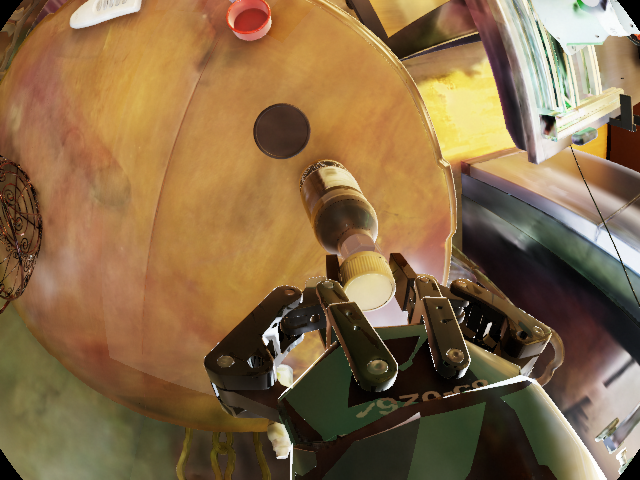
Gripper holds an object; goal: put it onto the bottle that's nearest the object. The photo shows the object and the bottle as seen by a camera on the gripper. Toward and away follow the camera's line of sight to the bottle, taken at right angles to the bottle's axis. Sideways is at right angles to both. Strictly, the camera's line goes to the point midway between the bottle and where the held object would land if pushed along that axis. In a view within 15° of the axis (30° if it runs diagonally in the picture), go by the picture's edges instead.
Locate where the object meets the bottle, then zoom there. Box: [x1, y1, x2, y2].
[310, 220, 410, 320]
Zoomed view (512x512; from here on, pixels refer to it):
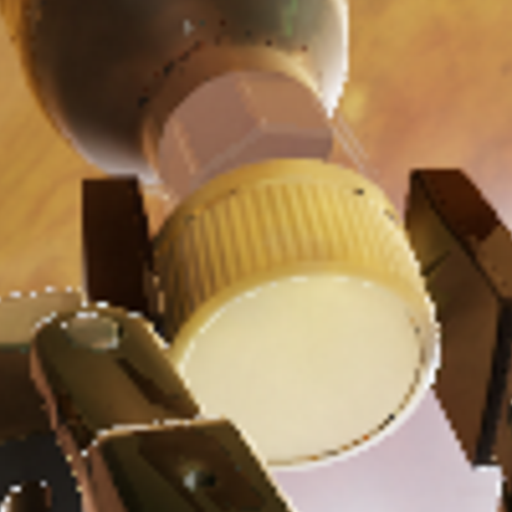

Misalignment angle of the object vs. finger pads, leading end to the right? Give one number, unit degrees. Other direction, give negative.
0

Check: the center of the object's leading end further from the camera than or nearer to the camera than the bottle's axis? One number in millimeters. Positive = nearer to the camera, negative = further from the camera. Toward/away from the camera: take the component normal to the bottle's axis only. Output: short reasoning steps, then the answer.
Leading end at (276, 271), bottle at (282, 214)
Gap along the axis ≈ 9.0 mm
Pushed straight on, it lands at (258, 232)
Its miss has a component of 5.6 px further from the camera
Scale that way ≈ 6.28 px/mm
Offset = 5.6 / 6.28 = 0.9 mm
Final answer: -0.9

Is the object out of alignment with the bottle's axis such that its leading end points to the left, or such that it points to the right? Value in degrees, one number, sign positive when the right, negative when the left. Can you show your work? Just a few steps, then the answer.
Leading end at (276, 271)
20 mm back along its center line: (303, 379)
If it were straight, that would be at (322, 370)
The difference has a component of 21.1 px to the left
At about 8.96 px/mm, that's 21.1 / 8.96 = 2.4 mm
Its back end leans asin(2.4 / 20) = 7° that way, so its leading end points to the right
Final answer: 7
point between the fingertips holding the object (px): (266, 242)
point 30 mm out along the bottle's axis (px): (353, 355)
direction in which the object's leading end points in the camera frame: [-0.02, -0.51, 0.86]
